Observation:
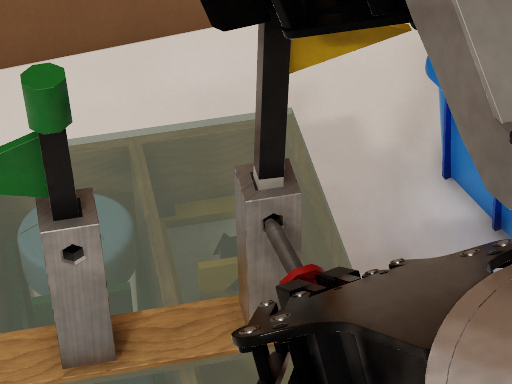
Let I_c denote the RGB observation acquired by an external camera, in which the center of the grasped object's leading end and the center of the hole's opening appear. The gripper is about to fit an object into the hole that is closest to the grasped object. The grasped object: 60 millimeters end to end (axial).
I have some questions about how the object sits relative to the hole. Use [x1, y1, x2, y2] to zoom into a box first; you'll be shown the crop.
[190, 160, 320, 290]
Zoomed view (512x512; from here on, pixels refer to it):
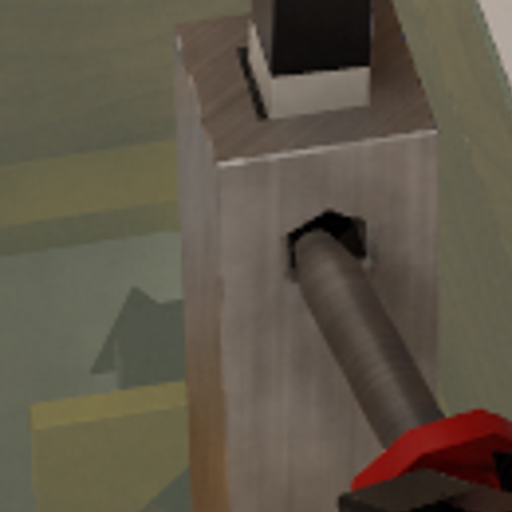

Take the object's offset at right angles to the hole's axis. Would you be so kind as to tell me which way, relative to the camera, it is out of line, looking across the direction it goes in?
Toward the camera

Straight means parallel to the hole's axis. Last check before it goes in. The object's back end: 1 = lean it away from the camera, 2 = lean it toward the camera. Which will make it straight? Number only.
2

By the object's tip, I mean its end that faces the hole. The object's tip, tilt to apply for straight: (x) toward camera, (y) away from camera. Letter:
y

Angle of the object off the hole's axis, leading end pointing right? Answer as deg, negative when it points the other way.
-8.4

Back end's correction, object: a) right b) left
b

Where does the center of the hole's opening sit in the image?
(329, 249)

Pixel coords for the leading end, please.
(310, 240)

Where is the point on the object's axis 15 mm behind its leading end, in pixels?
(379, 368)

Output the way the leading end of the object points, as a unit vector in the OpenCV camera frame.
[-0.38, -0.72, 0.58]

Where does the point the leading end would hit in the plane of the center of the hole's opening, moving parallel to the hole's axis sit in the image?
(299, 206)
